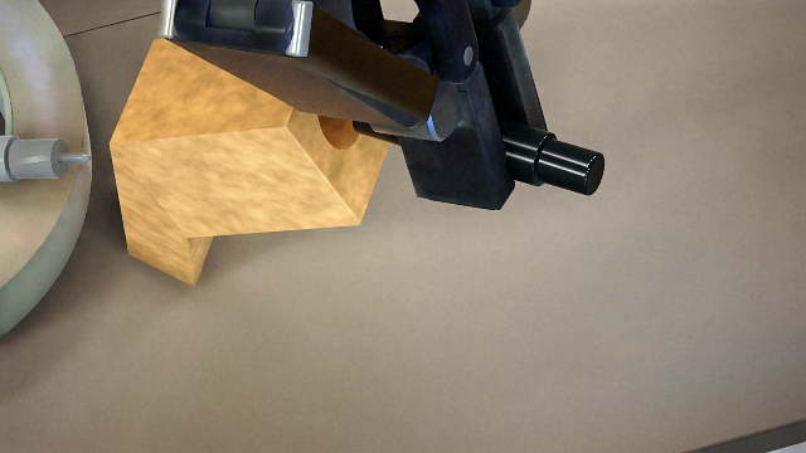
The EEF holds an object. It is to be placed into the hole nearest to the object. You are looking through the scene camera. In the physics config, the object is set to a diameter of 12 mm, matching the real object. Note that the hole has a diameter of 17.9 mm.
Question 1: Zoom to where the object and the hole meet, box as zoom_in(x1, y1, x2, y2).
zoom_in(250, 0, 580, 330)
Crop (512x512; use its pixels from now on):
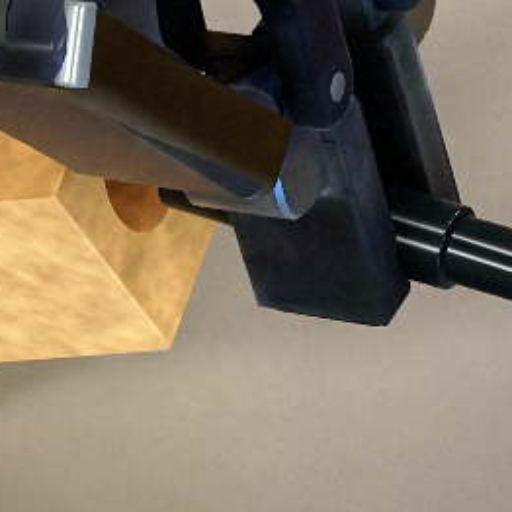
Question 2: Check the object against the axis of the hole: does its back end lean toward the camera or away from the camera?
away
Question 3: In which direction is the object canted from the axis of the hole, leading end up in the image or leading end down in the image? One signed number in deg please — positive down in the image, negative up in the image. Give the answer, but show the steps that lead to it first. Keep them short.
Leading end at (177, 166)
50 mm back along its center line: (494, 258)
If it were straight, that would be at (484, 136)
The difference has a component of 123.3 px down in the image
At about 7.32 px/mm, that's 123.3 / 7.32 = 16.8 mm
Its back end leans asin(16.8 / 50) = 20° that way, so its leading end points up in the image
Final answer: -20
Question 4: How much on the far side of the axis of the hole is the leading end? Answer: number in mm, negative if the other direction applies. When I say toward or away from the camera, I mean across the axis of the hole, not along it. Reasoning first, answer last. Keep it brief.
Leading end at (177, 166), hole at (138, 170)
Gap along the axis ≈ 6.5 mm
Pushed straight in, it lands at (138, 170)
Its miss has a component of 0.3 px away from the camera
Scale that way ≈ 3.87 px/mm
Offset = 0.3 / 3.87 = 0.1 mm
Final answer: 0.1
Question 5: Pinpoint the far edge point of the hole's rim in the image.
(172, 166)
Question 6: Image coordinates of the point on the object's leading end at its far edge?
(196, 163)
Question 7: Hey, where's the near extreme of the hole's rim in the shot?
(103, 173)
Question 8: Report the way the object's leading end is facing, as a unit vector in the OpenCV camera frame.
[-0.88, -0.27, 0.40]
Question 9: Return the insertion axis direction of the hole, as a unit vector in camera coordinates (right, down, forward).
[-0.84, 0.06, 0.54]
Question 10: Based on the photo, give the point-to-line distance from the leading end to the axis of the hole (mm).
0.1 mm
